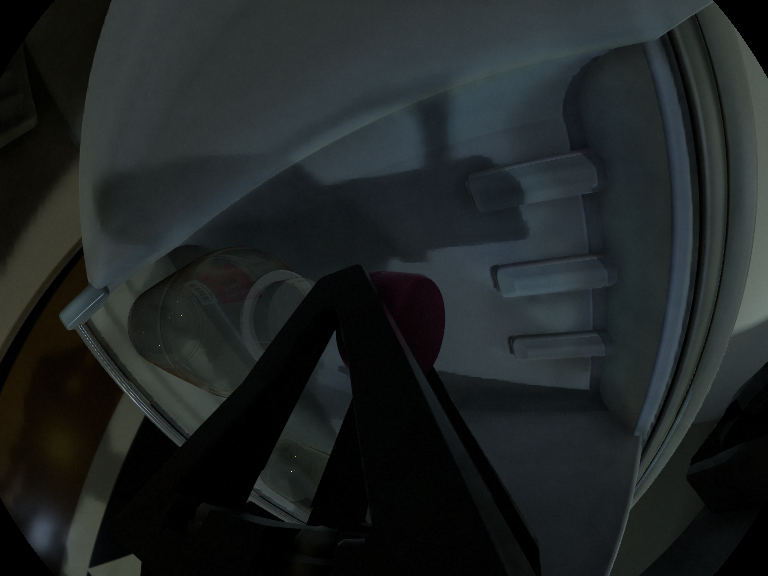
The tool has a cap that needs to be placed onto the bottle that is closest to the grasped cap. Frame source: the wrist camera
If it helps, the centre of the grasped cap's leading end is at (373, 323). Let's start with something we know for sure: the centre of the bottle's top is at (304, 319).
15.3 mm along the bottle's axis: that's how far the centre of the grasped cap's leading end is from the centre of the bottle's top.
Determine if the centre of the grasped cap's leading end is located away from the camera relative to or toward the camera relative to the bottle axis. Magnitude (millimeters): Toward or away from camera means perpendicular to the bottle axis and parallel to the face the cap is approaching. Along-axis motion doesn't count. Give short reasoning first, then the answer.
Leading end at (373, 323), bottle at (304, 319)
Gap along the axis ≈ 15.3 mm
Pushed straight on, it lands at (336, 324)
Its miss has a component of 31.3 px away from the camera
Scale that way ≈ 2.38 px/mm
Offset = 31.3 / 2.38 = 13.2 mm
=> 13.2 mm away

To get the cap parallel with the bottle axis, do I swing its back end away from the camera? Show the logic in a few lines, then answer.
Leading end at (373, 323)
10 mm back along its center line: (401, 329)
If it were straight, that would be at (402, 322)
The difference has a component of 0.6 px toward the camera
At about 1.96 px/mm, that's 0.6 / 1.96 = 0.3 mm
Its back end leans asin(0.3 / 10) = 2° that way, so its leading end points away from the camera
=> Yes

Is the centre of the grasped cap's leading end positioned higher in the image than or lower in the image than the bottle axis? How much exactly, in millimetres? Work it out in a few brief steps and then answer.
Leading end at (373, 323), bottle at (304, 319)
Gap along the axis ≈ 15.3 mm
Pushed straight on, it lands at (336, 324)
Its miss has a component of 6.2 px down in the image
Scale that way ≈ 3.25 px/mm
Offset = 6.2 / 3.25 = 1.9 mm
=> 1.9 mm lower

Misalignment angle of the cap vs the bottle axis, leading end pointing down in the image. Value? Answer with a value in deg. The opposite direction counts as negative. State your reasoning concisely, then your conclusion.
Leading end at (373, 323)
10 mm back along its center line: (401, 329)
If it were straight, that would be at (402, 322)
The difference has a component of 6.8 px down in the image
At about 3.67 px/mm, that's 6.8 / 3.67 = 1.9 mm
Its back end leans asin(1.9 / 10) = 11° that way, so its leading end points up in the image
=> -11
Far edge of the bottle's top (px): (334, 319)
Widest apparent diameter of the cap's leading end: 106 px
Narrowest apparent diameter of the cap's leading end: 67 px
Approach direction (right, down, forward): [-0.81, 0.10, 0.57]
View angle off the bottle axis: 39 degrees
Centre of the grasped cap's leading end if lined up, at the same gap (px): (342, 318)
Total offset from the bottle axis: 13.3 mm
